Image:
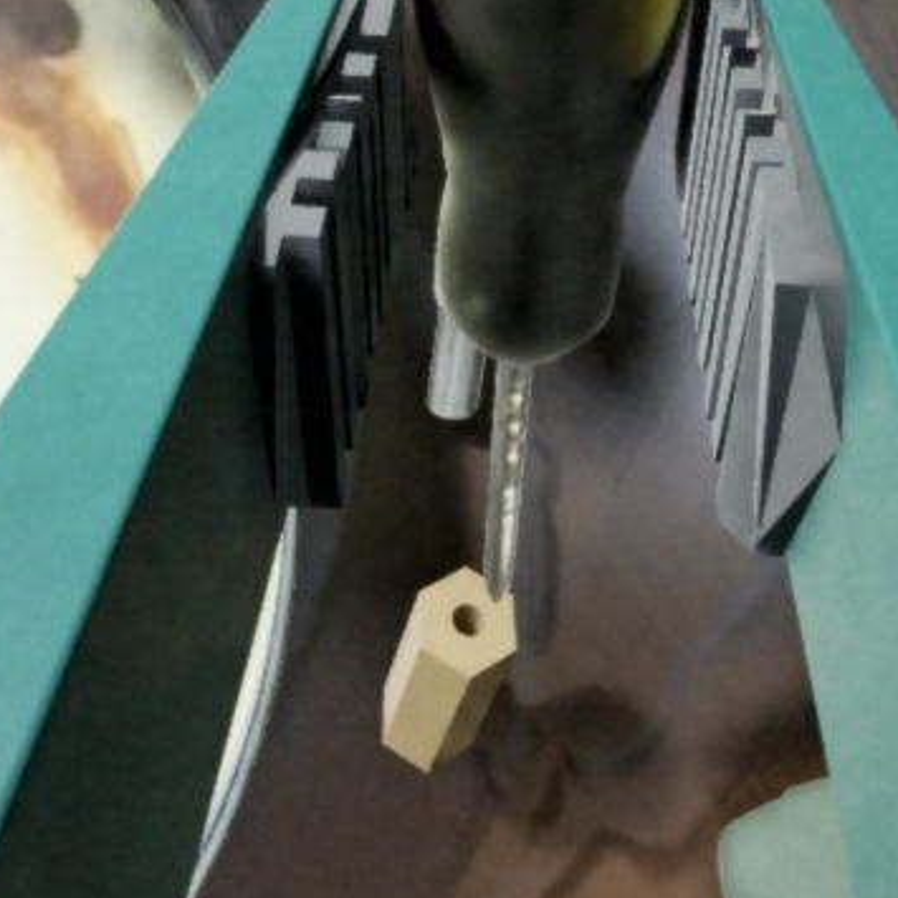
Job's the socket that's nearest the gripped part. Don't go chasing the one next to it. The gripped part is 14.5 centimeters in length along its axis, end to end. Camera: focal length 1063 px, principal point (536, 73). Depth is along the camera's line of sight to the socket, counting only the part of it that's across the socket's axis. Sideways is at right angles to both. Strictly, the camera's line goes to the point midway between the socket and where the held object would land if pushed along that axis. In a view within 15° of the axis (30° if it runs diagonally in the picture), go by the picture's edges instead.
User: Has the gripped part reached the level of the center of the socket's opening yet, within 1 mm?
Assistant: No
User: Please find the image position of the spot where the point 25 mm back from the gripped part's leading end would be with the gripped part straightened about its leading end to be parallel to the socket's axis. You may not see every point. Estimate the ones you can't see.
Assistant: (539, 500)
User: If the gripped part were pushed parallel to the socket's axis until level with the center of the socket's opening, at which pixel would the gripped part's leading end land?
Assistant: (478, 638)
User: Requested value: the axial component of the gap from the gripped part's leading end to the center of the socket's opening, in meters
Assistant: 0.0111 m
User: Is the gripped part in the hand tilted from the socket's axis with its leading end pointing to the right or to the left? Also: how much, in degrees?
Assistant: Right, 10 degrees
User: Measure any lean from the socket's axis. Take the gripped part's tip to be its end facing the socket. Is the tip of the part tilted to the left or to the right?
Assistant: The tip is tilted to the right.
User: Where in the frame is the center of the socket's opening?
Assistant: (468, 620)
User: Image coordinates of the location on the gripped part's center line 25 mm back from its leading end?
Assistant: (507, 491)
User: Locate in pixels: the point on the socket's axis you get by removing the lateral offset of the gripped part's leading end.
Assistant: (484, 581)
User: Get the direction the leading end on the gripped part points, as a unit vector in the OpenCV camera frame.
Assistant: [-0.08, 0.84, 0.54]
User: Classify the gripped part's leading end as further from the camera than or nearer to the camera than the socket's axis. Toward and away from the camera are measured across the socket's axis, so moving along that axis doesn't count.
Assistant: Nearer
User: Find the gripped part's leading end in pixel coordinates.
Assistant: (495, 599)
